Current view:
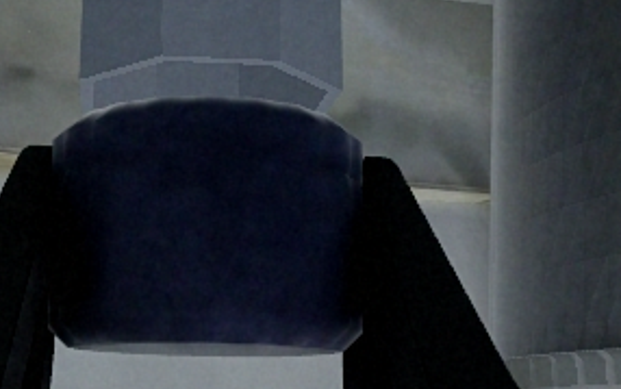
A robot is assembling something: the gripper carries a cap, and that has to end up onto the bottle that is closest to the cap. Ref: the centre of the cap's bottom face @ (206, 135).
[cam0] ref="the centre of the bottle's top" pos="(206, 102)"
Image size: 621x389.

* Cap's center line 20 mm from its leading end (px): (204, 313)
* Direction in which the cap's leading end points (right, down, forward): [0.02, -0.98, 0.19]
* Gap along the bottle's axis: 2 mm
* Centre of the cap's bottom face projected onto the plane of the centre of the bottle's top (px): (207, 114)
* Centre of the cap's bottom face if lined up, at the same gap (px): (205, 124)
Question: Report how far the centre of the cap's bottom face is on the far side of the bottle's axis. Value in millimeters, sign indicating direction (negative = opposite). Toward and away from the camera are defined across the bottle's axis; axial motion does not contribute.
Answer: 4
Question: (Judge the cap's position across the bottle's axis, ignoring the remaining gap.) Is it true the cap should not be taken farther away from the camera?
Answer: Yes
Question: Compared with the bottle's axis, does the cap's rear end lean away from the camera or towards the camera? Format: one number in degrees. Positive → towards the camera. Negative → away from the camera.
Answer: -1
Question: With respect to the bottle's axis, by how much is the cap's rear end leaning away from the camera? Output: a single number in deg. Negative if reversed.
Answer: 1
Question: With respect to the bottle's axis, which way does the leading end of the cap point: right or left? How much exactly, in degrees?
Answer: 0 deg
